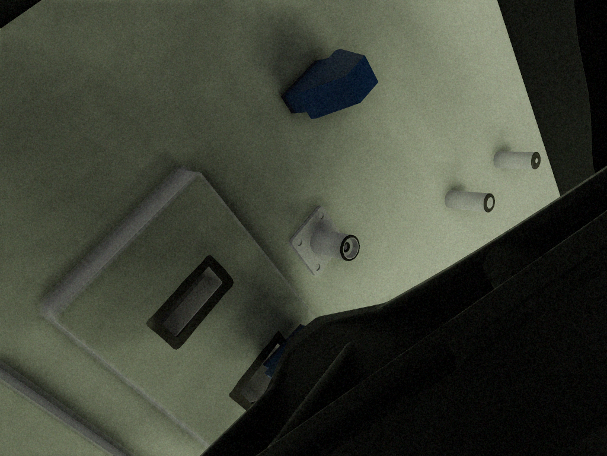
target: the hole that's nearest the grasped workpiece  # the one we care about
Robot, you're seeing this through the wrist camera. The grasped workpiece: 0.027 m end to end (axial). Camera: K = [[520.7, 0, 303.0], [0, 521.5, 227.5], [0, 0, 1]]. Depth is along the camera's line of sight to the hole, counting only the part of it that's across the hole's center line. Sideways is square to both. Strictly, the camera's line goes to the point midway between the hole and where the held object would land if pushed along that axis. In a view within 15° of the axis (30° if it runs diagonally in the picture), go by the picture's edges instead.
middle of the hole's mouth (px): (268, 376)
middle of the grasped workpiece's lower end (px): (290, 353)
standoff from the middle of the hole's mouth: 4.5 mm
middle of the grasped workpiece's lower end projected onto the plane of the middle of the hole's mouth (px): (281, 348)
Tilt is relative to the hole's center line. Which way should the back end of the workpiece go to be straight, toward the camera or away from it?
Away from the camera, by 19.3°.
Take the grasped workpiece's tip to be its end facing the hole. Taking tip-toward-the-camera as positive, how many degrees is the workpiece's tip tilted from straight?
-19.3 degrees
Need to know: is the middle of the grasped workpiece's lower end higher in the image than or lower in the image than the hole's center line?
higher
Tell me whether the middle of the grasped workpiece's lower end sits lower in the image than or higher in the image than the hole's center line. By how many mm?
9.1 mm higher
